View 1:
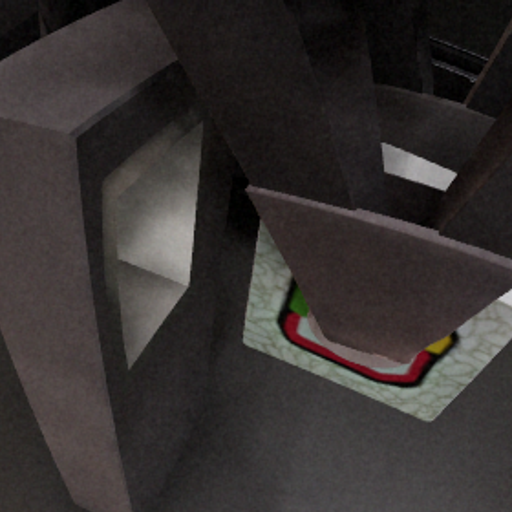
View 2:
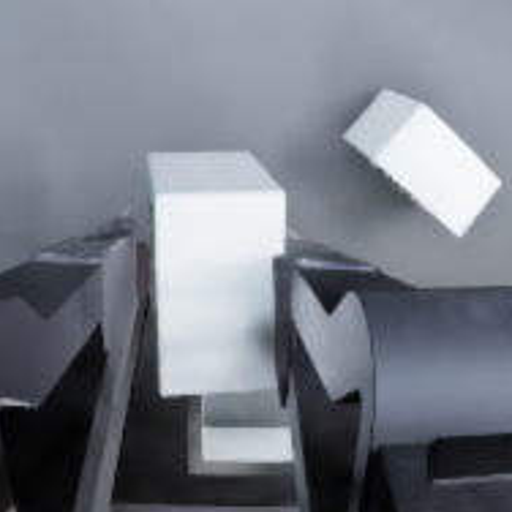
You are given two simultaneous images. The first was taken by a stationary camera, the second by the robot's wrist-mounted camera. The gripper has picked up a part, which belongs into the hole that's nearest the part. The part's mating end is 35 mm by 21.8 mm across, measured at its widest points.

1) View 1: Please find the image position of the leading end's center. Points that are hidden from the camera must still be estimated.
(275, 237)

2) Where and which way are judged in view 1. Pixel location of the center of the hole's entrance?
(160, 252)

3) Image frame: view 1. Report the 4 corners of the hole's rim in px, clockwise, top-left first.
(112, 201), (205, 118), (189, 284), (126, 373)

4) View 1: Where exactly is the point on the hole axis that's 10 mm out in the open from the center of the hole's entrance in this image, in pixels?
(218, 275)

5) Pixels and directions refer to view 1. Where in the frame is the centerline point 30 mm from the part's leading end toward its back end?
(451, 311)

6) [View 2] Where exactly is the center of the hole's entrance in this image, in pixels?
(257, 410)

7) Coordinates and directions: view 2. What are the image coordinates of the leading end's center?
(208, 351)

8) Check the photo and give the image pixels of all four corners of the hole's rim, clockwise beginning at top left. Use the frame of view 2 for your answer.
(202, 368), (302, 369), (325, 460), (201, 460)

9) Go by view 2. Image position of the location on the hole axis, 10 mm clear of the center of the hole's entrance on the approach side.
(260, 368)

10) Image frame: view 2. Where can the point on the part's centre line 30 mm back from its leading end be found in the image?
(208, 202)

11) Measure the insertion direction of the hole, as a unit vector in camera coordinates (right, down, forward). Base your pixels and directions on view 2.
[-0.04, 0.97, 0.25]

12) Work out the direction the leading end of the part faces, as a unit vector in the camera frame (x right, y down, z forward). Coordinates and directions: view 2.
[-0.01, 0.97, 0.25]

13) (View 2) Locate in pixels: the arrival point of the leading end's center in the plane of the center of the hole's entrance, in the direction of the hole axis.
(206, 414)

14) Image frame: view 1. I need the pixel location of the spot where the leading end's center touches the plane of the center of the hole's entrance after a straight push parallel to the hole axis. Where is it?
(193, 206)

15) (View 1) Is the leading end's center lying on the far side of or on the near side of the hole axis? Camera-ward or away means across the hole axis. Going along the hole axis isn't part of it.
far side

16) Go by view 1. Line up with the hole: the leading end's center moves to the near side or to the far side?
near side

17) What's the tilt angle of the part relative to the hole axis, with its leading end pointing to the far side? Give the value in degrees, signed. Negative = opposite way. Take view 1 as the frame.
-1

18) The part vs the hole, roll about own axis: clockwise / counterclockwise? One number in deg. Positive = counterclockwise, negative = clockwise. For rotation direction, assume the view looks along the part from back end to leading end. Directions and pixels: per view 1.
7

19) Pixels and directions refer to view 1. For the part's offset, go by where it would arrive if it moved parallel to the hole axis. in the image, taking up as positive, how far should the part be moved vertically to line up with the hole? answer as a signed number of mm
-8.7 mm

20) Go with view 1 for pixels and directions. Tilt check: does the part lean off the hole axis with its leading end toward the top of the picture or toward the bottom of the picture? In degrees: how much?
down, 1 degree

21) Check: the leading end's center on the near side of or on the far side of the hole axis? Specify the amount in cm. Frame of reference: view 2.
near side, 0.24 cm

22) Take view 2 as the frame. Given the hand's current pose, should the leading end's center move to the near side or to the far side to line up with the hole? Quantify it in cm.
far side, 0.24 cm
